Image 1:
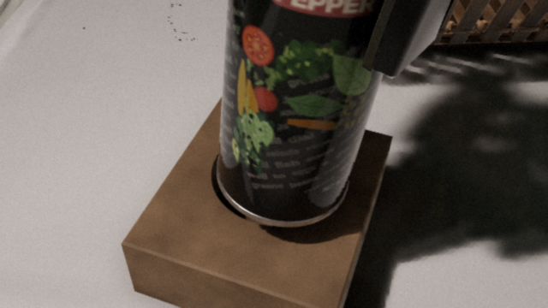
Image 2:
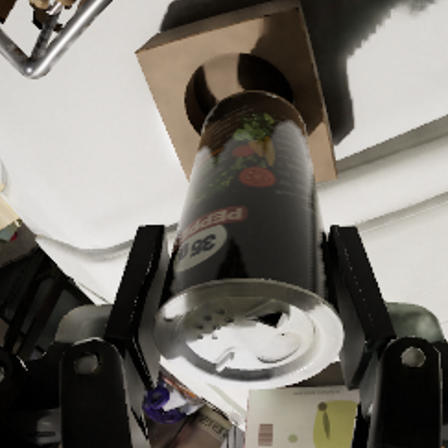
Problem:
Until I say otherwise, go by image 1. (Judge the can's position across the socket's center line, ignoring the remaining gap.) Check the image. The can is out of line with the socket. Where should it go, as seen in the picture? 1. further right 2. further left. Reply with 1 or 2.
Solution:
2

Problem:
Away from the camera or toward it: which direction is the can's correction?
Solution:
Away from the camera.

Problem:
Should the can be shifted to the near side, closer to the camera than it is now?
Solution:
No

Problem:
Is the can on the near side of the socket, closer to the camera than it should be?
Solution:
Yes

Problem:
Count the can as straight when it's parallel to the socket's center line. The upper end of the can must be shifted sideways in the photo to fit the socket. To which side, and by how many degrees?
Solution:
Left, 5°

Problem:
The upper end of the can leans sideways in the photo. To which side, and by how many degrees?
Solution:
Right, 5°

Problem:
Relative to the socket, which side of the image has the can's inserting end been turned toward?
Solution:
Left
